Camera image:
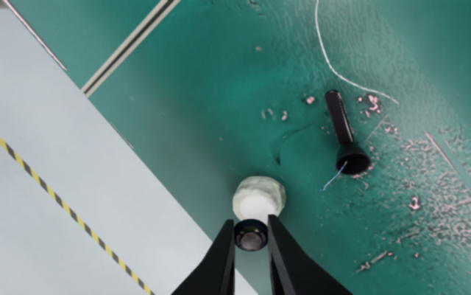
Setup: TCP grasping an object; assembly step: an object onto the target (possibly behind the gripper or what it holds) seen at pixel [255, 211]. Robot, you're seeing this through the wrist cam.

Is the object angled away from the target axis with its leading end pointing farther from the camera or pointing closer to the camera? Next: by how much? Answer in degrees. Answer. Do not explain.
3.1° farther
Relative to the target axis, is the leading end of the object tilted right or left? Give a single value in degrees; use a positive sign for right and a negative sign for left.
-13.2
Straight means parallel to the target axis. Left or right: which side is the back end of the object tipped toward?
Right
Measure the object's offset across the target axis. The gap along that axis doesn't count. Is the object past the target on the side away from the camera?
No
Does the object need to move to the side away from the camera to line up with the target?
Yes
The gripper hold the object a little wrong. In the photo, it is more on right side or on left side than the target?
Right side
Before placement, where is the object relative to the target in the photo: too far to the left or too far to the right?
It's too far to the right.
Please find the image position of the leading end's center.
[250, 233]
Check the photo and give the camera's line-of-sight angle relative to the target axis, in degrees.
40.6
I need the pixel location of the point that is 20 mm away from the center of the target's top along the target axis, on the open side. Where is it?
[246, 241]
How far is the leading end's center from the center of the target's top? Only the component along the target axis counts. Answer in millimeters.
16.7 mm
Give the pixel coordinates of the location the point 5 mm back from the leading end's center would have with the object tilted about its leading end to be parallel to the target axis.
[248, 241]
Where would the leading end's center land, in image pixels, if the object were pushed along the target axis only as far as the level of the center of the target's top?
[257, 208]
